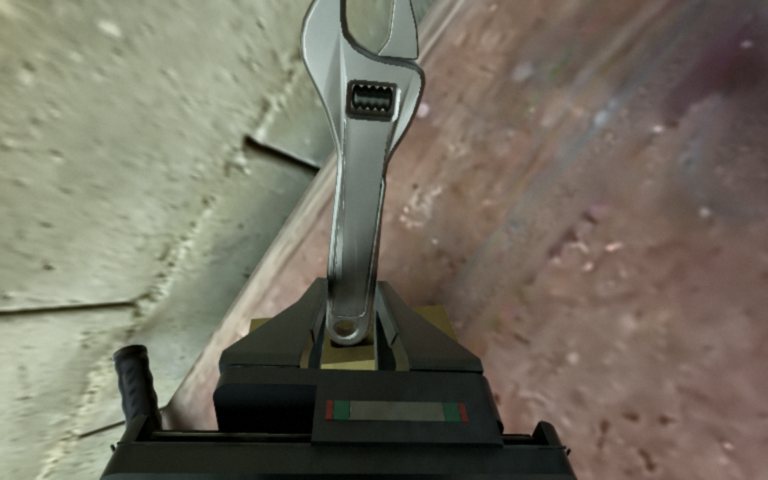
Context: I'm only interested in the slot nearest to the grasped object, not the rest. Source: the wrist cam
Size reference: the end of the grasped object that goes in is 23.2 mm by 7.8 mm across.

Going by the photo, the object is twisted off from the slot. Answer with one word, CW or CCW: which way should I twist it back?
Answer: CCW
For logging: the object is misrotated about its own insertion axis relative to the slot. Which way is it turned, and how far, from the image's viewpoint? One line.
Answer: clockwise 5.0 degrees
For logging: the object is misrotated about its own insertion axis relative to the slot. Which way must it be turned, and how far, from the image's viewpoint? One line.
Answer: counterclockwise 5.0 degrees
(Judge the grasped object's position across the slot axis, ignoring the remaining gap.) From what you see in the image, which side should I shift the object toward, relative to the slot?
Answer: The right
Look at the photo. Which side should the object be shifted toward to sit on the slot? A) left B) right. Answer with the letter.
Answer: B
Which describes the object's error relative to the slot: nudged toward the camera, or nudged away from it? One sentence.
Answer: It's nudged toward the camera.
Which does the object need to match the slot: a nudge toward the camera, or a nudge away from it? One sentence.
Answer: It needs a nudge away from the camera.
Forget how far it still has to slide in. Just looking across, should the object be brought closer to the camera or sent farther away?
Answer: farther away
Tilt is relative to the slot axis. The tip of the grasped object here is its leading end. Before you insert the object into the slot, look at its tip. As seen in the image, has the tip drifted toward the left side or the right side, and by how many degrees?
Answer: The left side, 4.4 degrees
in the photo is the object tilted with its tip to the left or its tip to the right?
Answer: left
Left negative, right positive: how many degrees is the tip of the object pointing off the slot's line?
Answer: -4.4°
